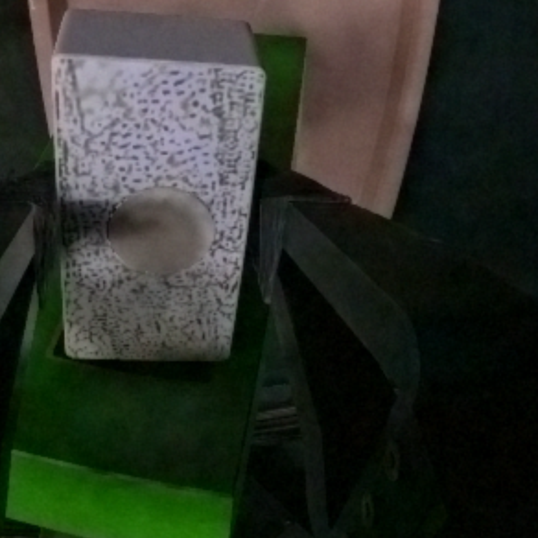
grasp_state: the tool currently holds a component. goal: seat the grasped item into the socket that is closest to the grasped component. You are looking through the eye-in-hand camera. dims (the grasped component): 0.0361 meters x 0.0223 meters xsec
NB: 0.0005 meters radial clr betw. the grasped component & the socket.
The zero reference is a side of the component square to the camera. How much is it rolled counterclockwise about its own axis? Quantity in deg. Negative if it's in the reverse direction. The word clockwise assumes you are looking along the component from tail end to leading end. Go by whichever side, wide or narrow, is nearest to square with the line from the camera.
1

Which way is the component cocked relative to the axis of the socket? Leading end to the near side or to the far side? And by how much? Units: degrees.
7 deg to the near side

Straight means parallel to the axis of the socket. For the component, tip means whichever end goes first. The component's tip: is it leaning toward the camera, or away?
toward

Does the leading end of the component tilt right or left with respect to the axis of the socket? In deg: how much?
6 deg left

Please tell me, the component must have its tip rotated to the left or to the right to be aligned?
To the right.

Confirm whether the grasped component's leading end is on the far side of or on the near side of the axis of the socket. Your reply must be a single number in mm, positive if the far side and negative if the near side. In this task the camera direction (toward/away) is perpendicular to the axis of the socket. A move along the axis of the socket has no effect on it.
-0.7

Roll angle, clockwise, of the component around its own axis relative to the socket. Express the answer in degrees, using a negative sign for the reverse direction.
-14

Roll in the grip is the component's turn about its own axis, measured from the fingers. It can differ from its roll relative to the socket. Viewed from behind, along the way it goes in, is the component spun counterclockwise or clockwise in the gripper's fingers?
clockwise

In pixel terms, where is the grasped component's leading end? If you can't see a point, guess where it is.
(147,326)

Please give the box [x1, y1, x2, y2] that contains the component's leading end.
[65, 292, 228, 362]

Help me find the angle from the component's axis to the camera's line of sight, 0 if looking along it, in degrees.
44

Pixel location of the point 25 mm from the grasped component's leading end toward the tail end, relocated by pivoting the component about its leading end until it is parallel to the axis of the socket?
(140,254)

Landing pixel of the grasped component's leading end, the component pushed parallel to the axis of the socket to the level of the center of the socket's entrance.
(148,334)
